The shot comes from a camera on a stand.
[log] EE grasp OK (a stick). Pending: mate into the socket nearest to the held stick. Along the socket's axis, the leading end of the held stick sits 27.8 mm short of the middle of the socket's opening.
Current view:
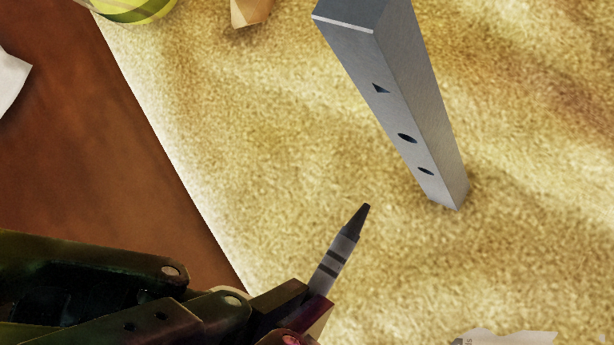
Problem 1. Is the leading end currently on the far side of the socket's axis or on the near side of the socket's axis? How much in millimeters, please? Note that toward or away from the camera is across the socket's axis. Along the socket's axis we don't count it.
far side, 1.1 mm
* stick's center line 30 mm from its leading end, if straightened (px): [330, 277]

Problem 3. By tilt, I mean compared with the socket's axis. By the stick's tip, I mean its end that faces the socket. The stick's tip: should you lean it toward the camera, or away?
toward

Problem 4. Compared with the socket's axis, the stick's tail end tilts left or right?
left

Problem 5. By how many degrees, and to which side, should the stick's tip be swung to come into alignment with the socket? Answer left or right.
4 degrees, left
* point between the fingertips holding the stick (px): [303, 315]
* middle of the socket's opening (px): [407, 138]
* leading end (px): [368, 203]
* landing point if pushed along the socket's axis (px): [401, 136]
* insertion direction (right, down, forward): [0.46, -0.88, 0.10]

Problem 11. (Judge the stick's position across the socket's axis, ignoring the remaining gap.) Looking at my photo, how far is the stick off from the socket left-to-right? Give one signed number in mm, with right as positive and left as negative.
-2.2 mm

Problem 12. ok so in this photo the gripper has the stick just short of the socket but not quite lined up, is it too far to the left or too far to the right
too far to the left
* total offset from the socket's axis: 2.4 mm
